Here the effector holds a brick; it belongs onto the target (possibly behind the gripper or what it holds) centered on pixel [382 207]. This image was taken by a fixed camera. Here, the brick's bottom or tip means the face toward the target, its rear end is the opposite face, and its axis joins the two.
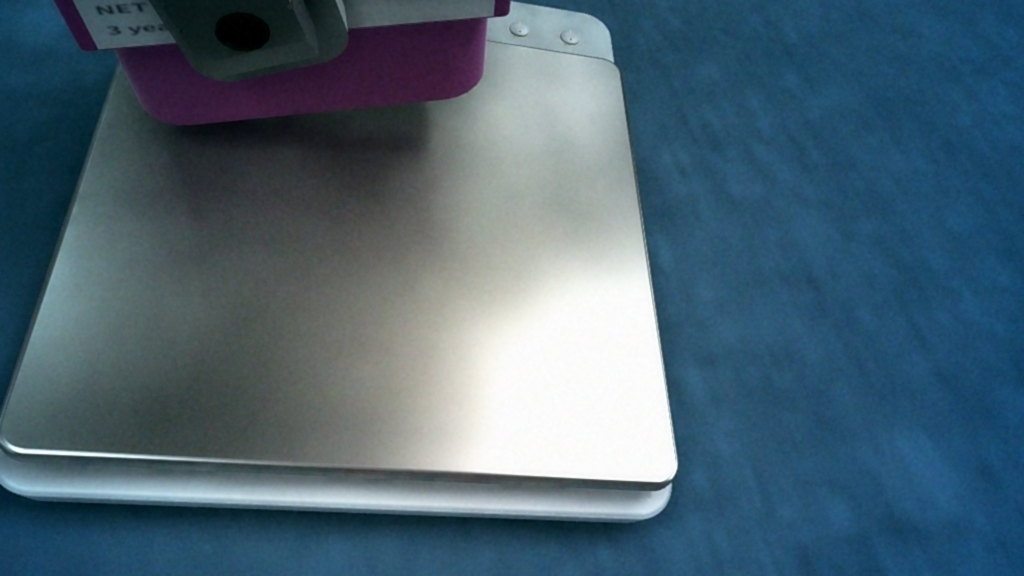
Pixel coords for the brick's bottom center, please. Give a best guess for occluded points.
[314, 52]

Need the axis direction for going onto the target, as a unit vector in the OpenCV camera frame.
[-0.22, 0.53, 0.82]

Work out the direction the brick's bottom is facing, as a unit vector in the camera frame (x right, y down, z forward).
[-0.08, 0.46, 0.88]

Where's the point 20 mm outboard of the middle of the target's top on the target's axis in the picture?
[393, 129]

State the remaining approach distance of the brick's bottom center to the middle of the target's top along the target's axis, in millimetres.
12.2 mm

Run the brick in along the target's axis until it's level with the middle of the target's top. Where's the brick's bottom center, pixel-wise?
[313, 101]

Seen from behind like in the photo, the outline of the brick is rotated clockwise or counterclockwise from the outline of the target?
counterclockwise

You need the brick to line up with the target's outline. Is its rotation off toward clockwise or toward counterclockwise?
It's off toward counterclockwise.

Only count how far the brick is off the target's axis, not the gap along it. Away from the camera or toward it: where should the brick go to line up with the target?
Toward it

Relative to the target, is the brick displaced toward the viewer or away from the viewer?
Away from the viewer

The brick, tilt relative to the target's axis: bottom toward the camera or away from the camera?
Away

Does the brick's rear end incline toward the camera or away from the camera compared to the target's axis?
Toward

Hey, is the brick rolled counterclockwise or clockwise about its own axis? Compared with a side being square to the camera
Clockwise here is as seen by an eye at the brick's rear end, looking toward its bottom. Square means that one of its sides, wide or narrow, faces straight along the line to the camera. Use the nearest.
Clockwise

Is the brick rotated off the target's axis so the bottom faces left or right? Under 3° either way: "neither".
Right

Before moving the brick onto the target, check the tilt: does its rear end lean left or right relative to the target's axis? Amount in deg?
Left, 8°
